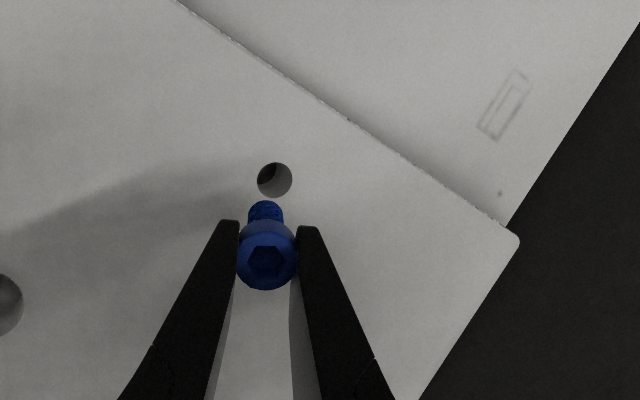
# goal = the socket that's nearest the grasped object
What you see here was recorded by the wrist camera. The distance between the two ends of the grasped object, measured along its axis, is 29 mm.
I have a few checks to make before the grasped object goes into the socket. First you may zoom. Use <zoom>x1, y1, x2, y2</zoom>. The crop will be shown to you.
<zoom>170, 110, 350, 290</zoom>
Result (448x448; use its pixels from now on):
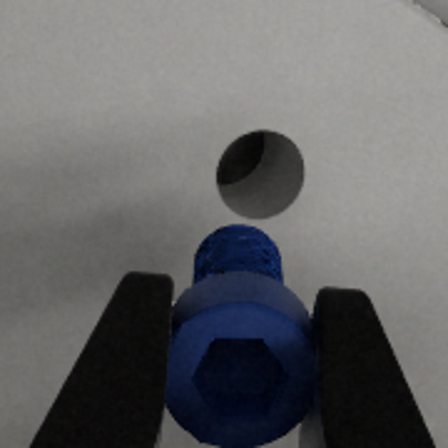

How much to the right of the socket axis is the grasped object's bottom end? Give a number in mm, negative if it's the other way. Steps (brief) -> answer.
Leading end at [237, 263], socket at [261, 175]
Gap along the axis ≈ 9.9 mm
Pushed straight in, it lands at [211, 236]
Its miss has a component of 51.5 px to the left
Scale that way ≈ 9.7 px/mm
Offset = 51.5 / 9.7 = 5.3 mm
So: -5.3

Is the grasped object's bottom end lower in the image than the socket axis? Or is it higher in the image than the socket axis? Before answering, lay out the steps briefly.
Leading end at [237, 263], socket at [261, 175]
Gap along the axis ≈ 9.9 mm
Pushed straight in, it lands at [211, 236]
Its miss has a component of 56.7 px toward the bottom of the picture
Scale that way ≈ 9.65 px/mm
Offset = 56.7 / 9.65 = 5.9 mm
So: Lower

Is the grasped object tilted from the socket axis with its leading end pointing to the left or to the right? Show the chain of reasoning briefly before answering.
Leading end at [237, 263]
20 mm back along its center line: [238, 339]
If it were straight, that would be at [300, 328]
The difference has a component of 59.8 px to the left
At about 11.33 px/mm, that's 59.8 / 11.33 = 5.3 mm
Its rear end leans asin(5.3 / 20) = 15° that way, so its leading end points to the right
So: Right

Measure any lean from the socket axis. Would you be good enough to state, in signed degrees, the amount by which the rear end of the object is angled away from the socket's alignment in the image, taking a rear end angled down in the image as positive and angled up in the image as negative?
+2°

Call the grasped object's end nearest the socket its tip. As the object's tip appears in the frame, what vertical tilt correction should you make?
Tip tilted down
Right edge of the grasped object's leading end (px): [282, 263]
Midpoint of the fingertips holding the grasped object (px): [226, 312]
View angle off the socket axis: 21°
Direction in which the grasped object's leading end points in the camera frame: [-0.07, -0.30, 0.95]
